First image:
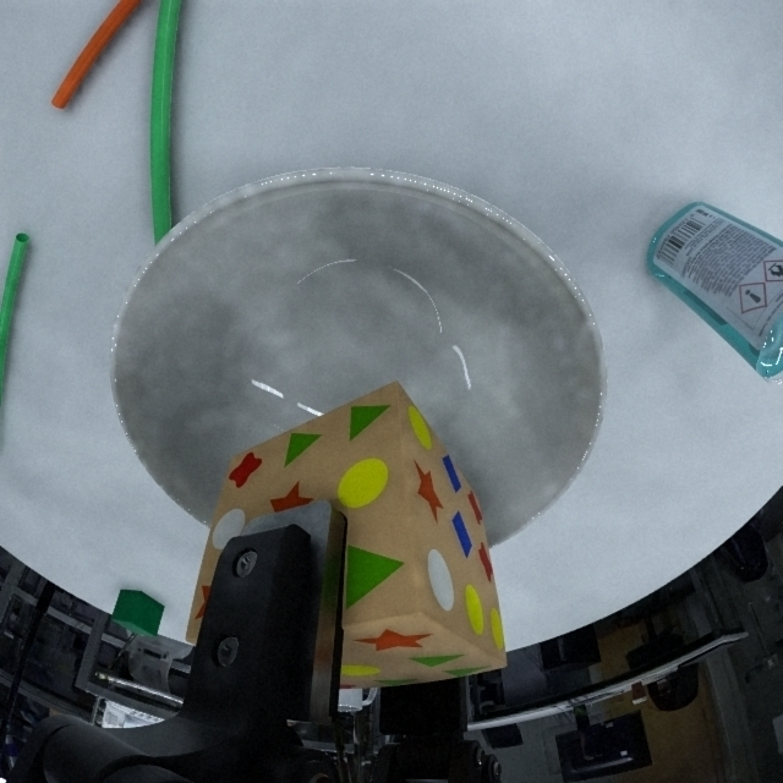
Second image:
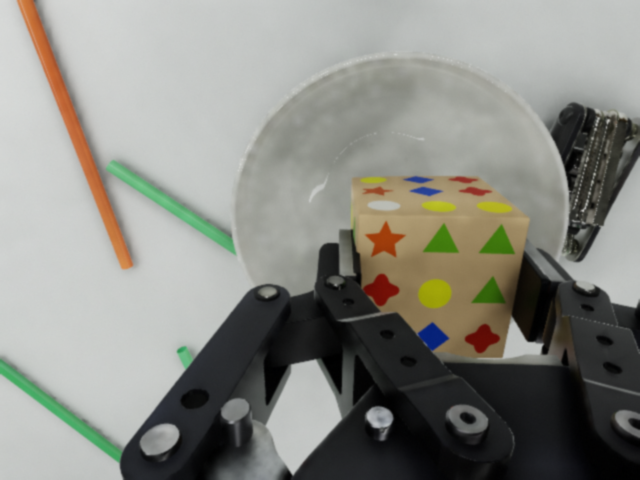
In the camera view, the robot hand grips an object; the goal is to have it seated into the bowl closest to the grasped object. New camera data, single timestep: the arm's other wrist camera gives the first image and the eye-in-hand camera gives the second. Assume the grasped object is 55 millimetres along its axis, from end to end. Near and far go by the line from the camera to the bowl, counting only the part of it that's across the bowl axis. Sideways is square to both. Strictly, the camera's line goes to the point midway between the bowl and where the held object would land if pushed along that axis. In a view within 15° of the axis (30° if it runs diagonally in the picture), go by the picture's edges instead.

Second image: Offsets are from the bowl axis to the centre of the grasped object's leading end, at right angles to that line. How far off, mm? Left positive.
-6.2 mm
